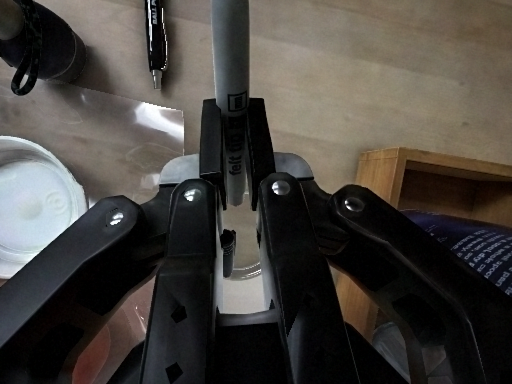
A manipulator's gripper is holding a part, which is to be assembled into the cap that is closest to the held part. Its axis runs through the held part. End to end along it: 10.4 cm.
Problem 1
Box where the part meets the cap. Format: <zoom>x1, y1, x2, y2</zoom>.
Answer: <zoom>160, 150, 300, 290</zoom>
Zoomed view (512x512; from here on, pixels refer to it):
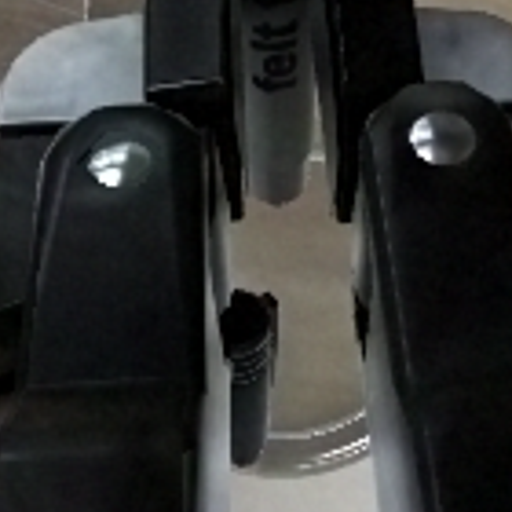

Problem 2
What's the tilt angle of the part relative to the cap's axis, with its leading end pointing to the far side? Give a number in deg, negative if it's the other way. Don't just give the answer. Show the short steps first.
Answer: Leading end at [277, 204]
30 mm back along its center line: [274, 78]
If it were straight, that would be at [276, 58]
The difference has a component of 18.2 px to the near side
At about 5.29 px/mm, that's 18.2 / 5.29 = 3.4 mm
Its back end leans asin(3.4 / 30) = 7° that way, so its leading end points to the far side
Answer: 7

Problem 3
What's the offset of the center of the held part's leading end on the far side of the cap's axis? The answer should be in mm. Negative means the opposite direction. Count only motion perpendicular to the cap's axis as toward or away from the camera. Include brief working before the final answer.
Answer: Leading end at [277, 204], cap at [234, 317]
Gap along the axis ≈ 28.4 mm
Pushed straight in, it lands at [278, 308]
Its miss has a component of 7.1 px to the far side
Scale that way ≈ 4.9 px/mm
Offset = 7.1 / 4.9 = 1.4 mm
Answer: 1.4

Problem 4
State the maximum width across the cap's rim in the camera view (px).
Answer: 64 px

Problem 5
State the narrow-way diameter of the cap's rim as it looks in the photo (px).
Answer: 53 px

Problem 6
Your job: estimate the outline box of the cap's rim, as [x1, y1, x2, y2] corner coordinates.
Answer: [203, 291, 266, 345]

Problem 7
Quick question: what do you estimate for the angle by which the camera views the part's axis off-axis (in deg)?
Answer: 33 degrees

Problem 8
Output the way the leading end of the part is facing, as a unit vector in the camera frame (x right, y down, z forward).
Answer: [-0.04, 0.58, 0.81]

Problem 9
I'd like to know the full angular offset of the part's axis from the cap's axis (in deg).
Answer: 7 degrees
